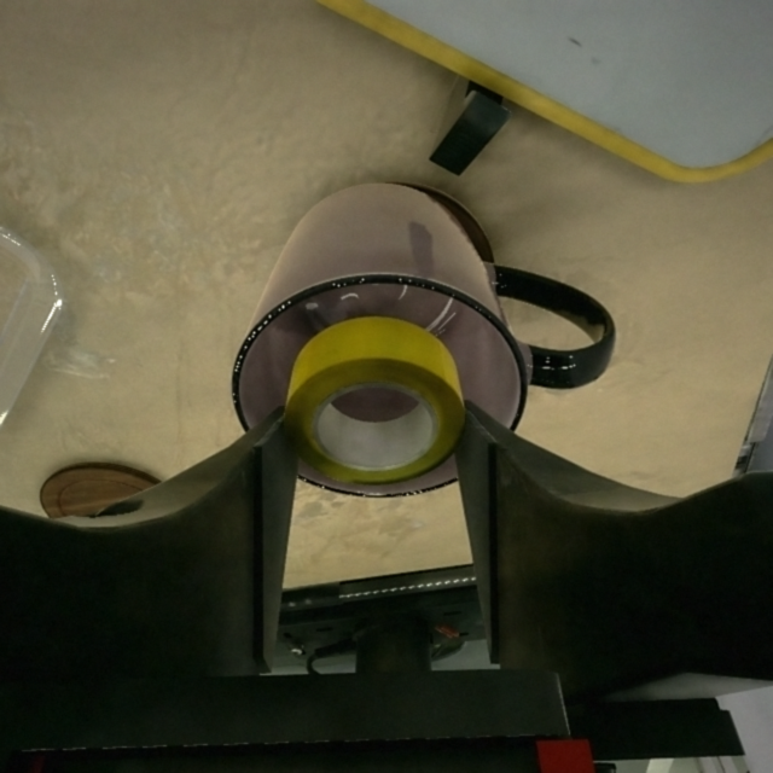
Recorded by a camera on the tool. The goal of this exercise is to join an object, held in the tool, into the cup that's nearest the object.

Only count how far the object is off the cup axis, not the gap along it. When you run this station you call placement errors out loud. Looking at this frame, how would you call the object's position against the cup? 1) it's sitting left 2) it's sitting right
1
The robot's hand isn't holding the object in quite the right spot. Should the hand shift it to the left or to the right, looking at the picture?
It should shift it to the right.
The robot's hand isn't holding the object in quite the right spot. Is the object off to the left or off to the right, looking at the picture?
It's off to the left.
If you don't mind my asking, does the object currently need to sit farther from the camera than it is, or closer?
farther
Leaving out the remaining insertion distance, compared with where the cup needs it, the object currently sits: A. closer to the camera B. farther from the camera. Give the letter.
A
